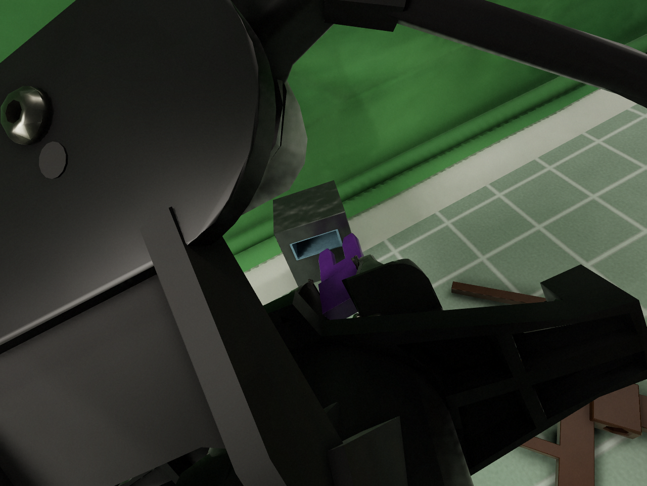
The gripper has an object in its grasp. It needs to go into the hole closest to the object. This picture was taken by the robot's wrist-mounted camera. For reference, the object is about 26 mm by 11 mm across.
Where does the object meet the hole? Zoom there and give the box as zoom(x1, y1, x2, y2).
zoom(270, 210, 410, 350)
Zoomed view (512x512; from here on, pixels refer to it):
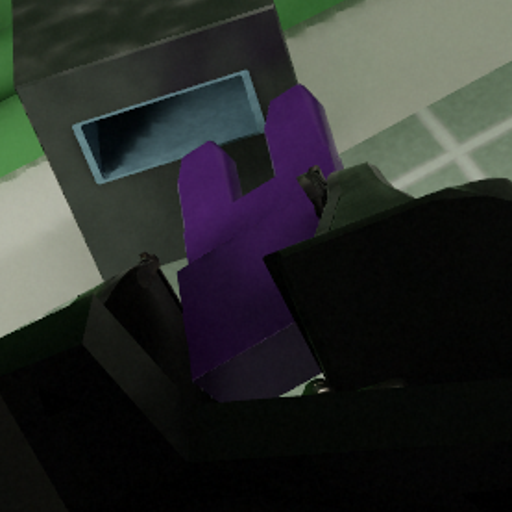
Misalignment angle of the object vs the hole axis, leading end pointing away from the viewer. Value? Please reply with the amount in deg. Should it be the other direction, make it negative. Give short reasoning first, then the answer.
If it were straight, the object would be seen about 37° from end-on
It's seen about 40° from end-on
Its rear end leans 40 - 37 = 3° away from the viewer, so its leading end points toward the viewer
So: -3
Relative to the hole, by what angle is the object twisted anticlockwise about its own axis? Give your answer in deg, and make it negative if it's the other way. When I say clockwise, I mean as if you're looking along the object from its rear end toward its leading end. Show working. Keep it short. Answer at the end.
Across its leading end, its midline runs from (184, 164) to (308, 85)
Matched to the hole, that would run from (172, 147) to (318, 104)
So it's rolled about 20° anticlockwise
So: 20
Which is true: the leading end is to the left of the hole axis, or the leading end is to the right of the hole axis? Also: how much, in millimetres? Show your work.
Leading end at (244, 125), hole at (170, 128)
Gap along the axis ≈ 4.2 mm
Pushed straight in, it lands at (240, 110)
Its miss has a component of 72.0 px to the right
Scale that way ≈ 6.27 px/mm
Offset = 72.0 / 6.27 = 11.5 mm
So: right, 11.5 mm
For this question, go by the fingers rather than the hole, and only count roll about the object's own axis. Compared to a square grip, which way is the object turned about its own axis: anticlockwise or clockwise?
anticlockwise
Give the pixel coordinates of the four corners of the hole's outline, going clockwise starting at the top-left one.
(79, 125), (241, 74), (259, 131), (103, 180)
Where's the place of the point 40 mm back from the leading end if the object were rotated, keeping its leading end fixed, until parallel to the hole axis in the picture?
(293, 301)
